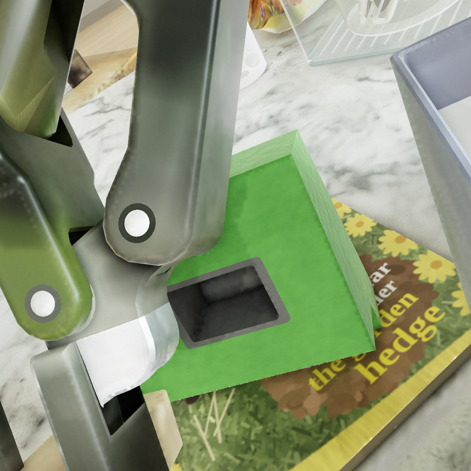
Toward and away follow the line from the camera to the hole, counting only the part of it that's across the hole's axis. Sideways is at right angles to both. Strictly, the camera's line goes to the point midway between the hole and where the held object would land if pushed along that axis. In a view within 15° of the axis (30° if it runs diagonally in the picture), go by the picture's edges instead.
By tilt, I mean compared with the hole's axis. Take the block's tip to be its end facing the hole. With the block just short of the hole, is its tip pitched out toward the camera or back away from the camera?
Back away from the camera

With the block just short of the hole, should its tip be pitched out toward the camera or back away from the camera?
Out toward the camera

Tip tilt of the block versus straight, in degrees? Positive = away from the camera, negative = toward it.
+21°

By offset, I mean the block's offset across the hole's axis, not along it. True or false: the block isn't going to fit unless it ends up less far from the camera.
True

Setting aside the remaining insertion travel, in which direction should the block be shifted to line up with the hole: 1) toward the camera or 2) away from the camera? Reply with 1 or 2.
1

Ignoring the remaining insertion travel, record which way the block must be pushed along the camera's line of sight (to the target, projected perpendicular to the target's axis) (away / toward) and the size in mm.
Toward, 20.2 mm

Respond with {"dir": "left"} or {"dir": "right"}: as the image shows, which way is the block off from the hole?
{"dir": "left"}

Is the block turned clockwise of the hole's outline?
Yes.
